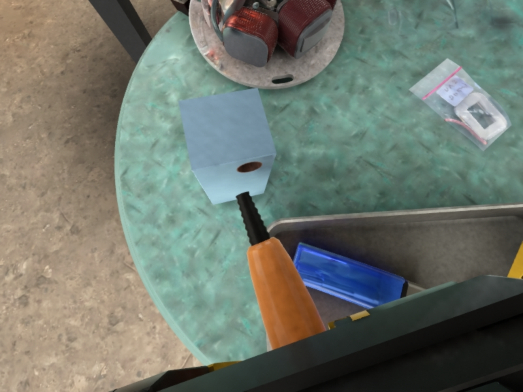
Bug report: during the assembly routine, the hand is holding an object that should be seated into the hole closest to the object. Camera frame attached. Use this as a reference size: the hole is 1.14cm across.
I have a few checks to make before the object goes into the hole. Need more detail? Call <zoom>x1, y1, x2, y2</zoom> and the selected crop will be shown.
<zoom>160, 150, 300, 290</zoom>
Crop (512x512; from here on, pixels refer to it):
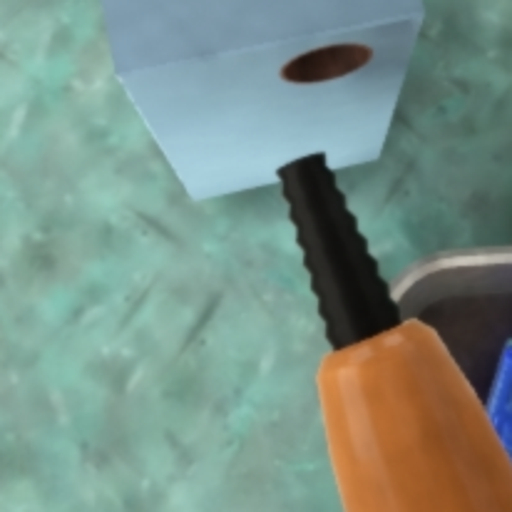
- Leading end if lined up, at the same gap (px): (348,151)
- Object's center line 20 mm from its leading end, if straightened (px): (336,316)
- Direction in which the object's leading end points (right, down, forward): [-0.37, -0.92, 0.15]
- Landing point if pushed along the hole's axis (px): (277,70)
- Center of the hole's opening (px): (326,64)
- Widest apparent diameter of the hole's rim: 88 px
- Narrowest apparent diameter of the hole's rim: 31 px
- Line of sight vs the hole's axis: 69°
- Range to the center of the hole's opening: 11.0 cm
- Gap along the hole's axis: 12.2 mm

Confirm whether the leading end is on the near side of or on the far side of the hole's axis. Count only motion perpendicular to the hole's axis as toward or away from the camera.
Near side

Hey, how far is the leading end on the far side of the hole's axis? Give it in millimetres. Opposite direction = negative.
-2.0
